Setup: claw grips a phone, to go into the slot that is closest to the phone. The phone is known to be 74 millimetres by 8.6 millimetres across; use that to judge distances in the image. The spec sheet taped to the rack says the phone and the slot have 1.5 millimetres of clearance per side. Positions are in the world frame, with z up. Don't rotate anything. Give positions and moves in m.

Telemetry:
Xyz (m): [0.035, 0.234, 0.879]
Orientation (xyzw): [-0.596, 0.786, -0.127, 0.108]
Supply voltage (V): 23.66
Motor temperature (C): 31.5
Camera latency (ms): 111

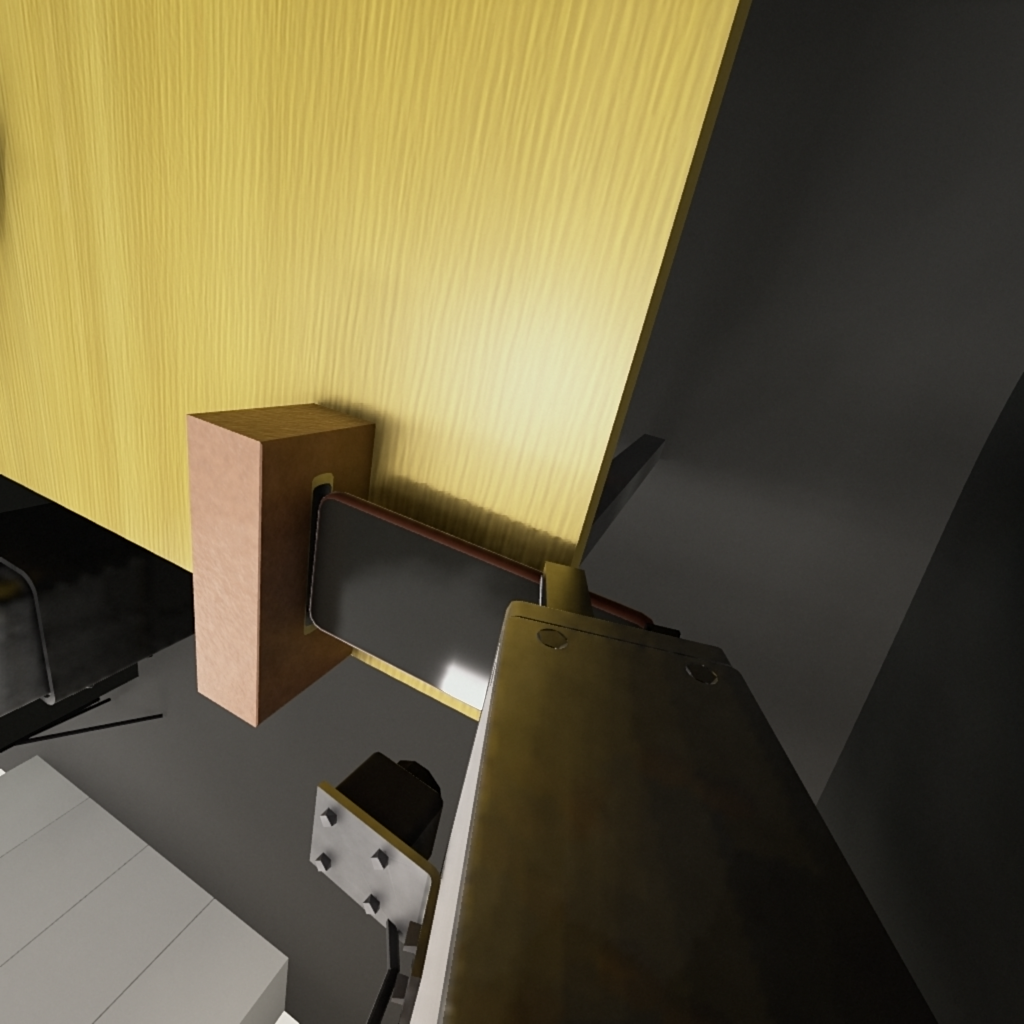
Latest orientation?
[-0.596, 0.786, -0.127, 0.108]
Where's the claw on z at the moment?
0.879
